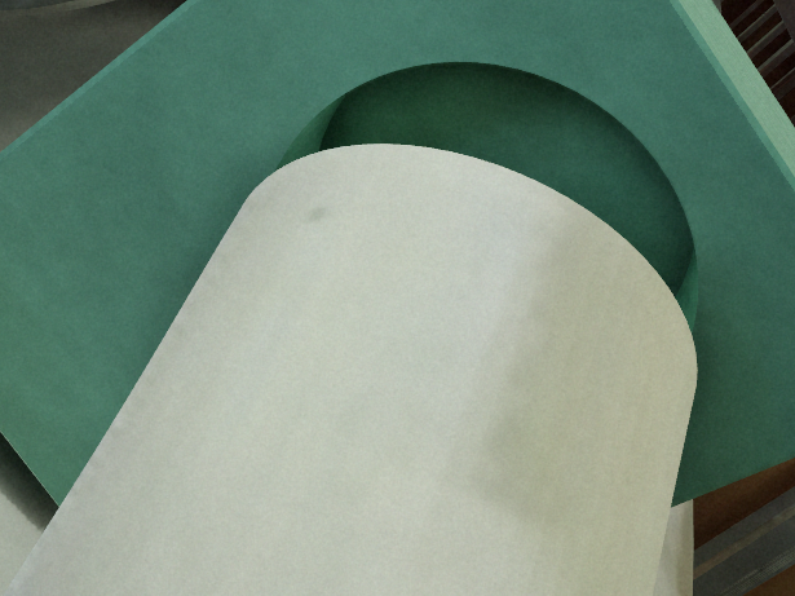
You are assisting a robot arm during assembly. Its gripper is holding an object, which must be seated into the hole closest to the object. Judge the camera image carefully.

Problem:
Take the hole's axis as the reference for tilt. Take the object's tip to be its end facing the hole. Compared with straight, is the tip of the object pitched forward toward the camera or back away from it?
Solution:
The tip is pitched forward toward the camera.
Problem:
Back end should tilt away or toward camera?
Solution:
toward
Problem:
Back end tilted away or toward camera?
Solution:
away
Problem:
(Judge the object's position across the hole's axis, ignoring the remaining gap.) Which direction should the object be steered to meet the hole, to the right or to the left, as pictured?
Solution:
It should be steered to the left.
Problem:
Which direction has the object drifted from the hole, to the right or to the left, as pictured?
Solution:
It has drifted to the right.
